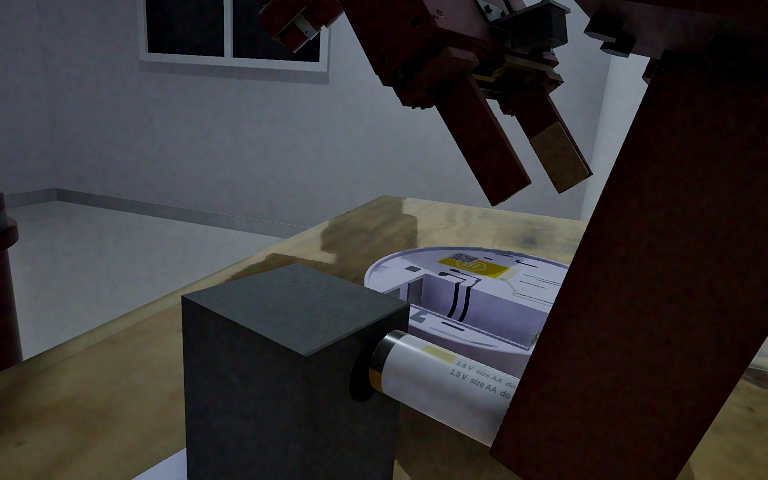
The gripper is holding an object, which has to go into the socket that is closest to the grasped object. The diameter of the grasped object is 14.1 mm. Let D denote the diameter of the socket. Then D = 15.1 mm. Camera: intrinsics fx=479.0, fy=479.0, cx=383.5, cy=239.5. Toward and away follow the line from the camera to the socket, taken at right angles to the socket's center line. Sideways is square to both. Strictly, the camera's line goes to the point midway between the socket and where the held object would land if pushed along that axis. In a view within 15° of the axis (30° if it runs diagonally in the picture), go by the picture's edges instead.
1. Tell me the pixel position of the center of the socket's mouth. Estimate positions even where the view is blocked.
[370, 370]

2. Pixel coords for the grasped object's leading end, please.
[386, 358]

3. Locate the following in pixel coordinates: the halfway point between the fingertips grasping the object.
[576, 457]

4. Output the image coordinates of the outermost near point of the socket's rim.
[354, 364]

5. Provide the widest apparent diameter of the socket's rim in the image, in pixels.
68

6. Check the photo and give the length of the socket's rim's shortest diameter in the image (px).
32

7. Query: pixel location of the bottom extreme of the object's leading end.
[373, 388]

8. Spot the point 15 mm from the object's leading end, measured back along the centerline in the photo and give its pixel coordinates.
[443, 384]

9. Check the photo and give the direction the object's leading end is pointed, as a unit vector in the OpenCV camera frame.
[-0.81, -0.24, 0.53]

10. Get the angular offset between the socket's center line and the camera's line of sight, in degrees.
60

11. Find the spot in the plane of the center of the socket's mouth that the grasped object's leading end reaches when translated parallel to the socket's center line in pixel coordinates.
[375, 354]

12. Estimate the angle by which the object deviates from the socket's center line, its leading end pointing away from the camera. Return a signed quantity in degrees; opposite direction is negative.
-1

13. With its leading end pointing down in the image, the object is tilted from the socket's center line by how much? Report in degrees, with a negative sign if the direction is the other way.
-1

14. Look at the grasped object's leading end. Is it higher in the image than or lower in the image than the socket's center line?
higher

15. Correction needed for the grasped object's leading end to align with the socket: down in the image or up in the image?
down

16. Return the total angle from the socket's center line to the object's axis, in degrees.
1
